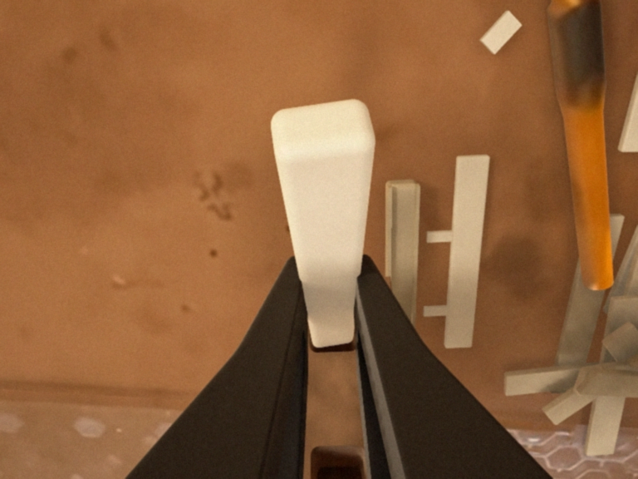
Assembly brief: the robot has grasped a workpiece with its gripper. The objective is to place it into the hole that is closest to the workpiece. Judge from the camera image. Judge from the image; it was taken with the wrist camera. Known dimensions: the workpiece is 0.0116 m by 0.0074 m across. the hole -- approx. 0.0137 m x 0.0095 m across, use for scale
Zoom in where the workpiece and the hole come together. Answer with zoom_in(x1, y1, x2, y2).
zoom_in(230, 190, 400, 360)
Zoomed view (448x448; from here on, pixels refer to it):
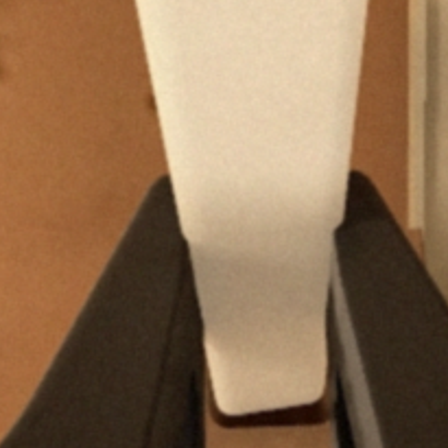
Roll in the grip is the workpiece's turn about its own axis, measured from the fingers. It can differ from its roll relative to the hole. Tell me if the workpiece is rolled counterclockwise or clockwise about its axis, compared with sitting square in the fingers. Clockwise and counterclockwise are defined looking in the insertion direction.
Counterclockwise
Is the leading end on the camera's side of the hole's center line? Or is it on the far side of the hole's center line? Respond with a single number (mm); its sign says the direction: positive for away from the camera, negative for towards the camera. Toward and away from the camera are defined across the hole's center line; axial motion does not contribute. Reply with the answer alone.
+0.3
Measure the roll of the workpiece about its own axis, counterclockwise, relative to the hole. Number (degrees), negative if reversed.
+7.2
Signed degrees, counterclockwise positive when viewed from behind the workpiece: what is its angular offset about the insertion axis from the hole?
+7.2
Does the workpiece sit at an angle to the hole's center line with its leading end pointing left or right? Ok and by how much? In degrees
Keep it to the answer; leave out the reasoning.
Left, 0.2°
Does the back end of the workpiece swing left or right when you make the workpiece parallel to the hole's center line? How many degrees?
Left, 0.2°
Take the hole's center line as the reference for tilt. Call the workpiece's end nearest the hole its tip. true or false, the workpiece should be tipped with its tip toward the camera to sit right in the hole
true
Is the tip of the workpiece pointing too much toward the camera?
No
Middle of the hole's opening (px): x=271, y=384
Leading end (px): x=267, y=379
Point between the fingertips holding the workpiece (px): x=261, y=223
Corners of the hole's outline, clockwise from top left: x=207, y=345, x=332, y=341, x=337, y=424, x=208, y=429
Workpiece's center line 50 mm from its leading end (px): x=258, y=201
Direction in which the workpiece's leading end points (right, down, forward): [0.04, 0.43, 0.90]
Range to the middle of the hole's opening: 14.0 cm
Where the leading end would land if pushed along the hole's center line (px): x=267, y=381
